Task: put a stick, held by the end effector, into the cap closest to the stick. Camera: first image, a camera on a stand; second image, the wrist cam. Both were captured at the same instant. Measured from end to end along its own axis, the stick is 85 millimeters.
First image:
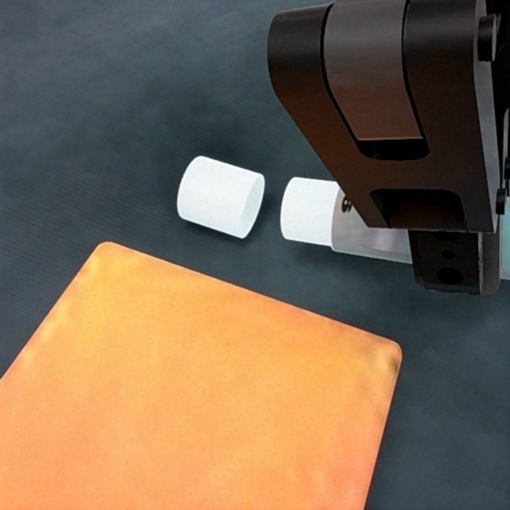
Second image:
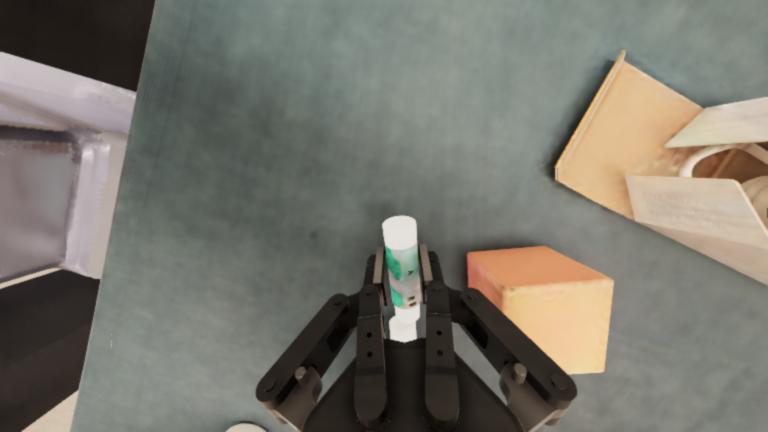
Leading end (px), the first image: x=291, y=208
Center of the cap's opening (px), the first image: x=252, y=206
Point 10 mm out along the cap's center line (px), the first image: x=278, y=215
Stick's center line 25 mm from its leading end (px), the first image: x=367, y=218
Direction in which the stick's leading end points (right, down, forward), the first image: [-0.92, -0.16, 0.36]
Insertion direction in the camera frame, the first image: [-0.93, -0.32, 0.20]
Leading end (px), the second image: x=407, y=313
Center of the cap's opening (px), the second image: x=402, y=322
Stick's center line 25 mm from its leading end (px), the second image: x=405, y=290
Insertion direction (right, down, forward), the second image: [0.08, 0.98, 0.20]
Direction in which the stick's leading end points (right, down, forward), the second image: [0.11, 0.91, 0.41]
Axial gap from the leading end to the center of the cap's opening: 15.5 mm
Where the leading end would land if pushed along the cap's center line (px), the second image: x=408, y=330
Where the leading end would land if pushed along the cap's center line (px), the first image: x=247, y=194
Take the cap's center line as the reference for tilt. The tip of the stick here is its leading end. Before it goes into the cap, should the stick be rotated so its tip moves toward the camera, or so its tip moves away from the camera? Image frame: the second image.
It should be rotated so its tip moves toward the camera.
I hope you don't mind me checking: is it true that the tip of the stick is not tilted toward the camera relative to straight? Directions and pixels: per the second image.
Yes
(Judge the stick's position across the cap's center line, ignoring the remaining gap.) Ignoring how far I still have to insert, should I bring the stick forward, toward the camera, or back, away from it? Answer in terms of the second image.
I should bring it back.
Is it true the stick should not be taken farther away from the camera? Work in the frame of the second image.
No
